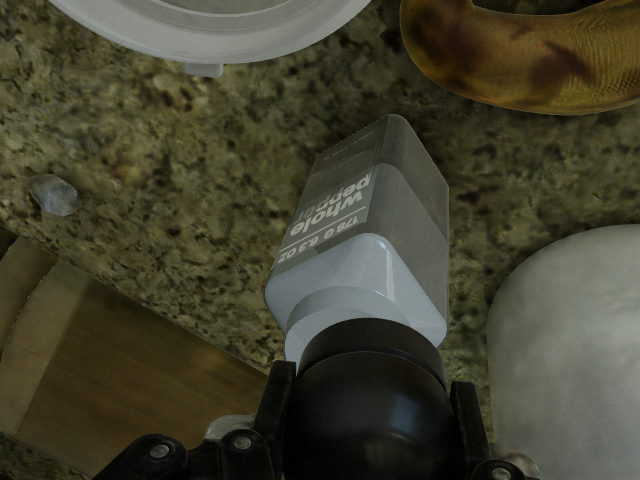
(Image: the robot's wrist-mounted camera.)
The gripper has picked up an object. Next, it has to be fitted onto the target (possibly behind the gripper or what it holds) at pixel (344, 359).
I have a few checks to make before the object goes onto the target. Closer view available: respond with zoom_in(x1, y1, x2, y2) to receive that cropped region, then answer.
zoom_in(210, 150, 540, 480)
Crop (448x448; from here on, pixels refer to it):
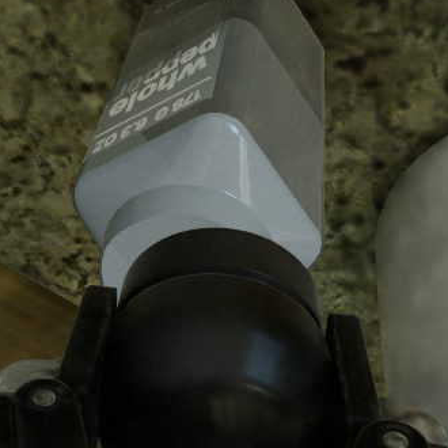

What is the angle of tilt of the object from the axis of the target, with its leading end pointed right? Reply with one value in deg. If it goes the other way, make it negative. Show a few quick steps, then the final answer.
Leading end at (219, 304)
30 mm back along its center line: (214, 405)
If it were straight, that would be at (205, 405)
The difference has a component of 8.6 px right
At about 4.83 px/mm, that's 8.6 / 4.83 = 1.8 mm
Its rear end leans asin(1.8 / 30) = 3° that way, so its leading end points left
=> -3

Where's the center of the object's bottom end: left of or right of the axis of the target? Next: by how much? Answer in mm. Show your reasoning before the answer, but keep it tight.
Leading end at (219, 304), target at (182, 283)
Gap along the axis ≈ 4.4 mm
Pushed straight on, it lands at (221, 291)
Its miss has a component of 38.9 px right
Scale that way ≈ 4.14 px/mm
Offset = 38.9 / 4.14 = 9.4 mm
=> 9.4 mm right

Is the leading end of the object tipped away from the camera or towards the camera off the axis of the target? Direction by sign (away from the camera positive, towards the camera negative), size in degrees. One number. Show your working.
Leading end at (219, 304)
30 mm back along its center line: (214, 405)
If it were straight, that would be at (205, 405)
The difference has a component of 1.2 px towards the camera
At about 3.2 px/mm, that's 1.2 / 3.2 = 0.4 mm
Its rear end leans asin(0.4 / 30) = 1° that way, so its leading end points away from the camera
=> 1

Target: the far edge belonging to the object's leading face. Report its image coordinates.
(206, 373)

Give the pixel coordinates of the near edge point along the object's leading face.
(233, 226)

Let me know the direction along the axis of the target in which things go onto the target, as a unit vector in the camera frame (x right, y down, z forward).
[0.16, -0.53, 0.83]

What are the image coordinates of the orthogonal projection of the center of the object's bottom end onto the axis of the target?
(180, 296)

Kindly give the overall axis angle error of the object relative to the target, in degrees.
3
